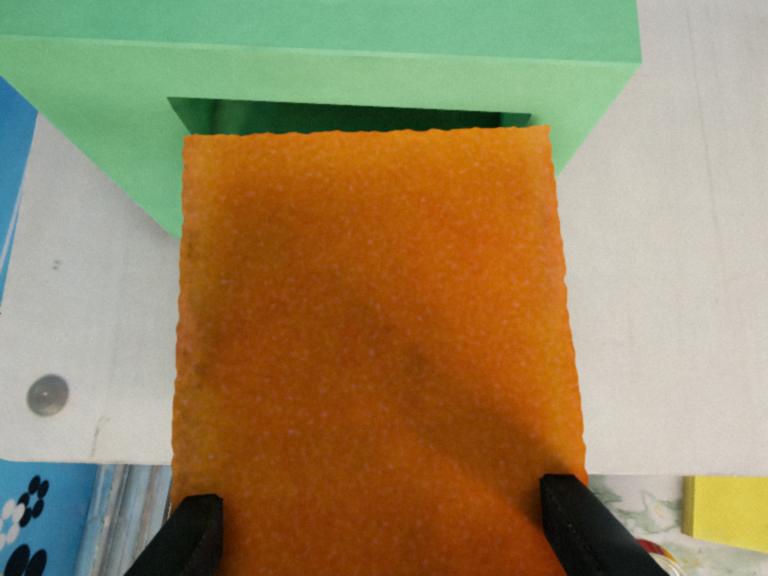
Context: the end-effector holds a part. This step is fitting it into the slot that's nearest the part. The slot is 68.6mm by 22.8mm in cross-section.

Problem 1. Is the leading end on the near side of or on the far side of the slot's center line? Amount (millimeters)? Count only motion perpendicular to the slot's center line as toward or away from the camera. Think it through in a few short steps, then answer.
Leading end at (368, 152), slot at (351, 136)
Gap along the axis ≈ 4.4 mm
Pushed straight in, it lands at (369, 132)
Its miss has a component of 5.2 px to the near side
Scale that way ≈ 2.53 px/mm
Offset = 5.2 / 2.53 = 2.1 mm
Answer: near side, 2.1 mm

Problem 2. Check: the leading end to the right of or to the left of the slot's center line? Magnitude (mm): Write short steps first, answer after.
Leading end at (368, 152), slot at (351, 136)
Gap along the axis ≈ 4.4 mm
Pushed straight in, it lands at (369, 132)
Its miss has a component of 17.1 px right
Scale that way ≈ 4.88 px/mm
Offset = 17.1 / 4.88 = 3.5 mm
Answer: right, 3.5 mm

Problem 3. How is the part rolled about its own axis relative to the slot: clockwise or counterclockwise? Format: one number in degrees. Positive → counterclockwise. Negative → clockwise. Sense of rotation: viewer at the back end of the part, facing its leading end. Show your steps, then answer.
Across its leading end, its midline runs from (201, 157) to (532, 147)
Matched to the slot, that would run from (200, 156) to (532, 147)
So it's rolled about 0°
Answer: 0

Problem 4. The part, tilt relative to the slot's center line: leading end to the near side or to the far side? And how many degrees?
near side, 5°

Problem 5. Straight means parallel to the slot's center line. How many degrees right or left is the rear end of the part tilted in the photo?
5° right.

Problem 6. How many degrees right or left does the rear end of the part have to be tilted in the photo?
5° left.

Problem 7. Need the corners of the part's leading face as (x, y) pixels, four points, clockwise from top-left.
(182, 133), (549, 122), (519, 167), (216, 176)

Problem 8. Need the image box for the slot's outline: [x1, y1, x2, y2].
[165, 96, 532, 168]

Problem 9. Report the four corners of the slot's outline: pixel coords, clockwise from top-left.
(165, 96), (532, 112), (504, 168), (203, 155)

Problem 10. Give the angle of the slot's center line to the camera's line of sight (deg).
60°

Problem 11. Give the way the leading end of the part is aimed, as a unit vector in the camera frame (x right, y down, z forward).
[-0.04, -0.99, 0.16]

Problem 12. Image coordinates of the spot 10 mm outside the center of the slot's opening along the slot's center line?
(349, 181)

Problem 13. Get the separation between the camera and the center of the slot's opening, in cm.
11.6 cm

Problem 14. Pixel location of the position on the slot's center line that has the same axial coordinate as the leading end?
(350, 155)
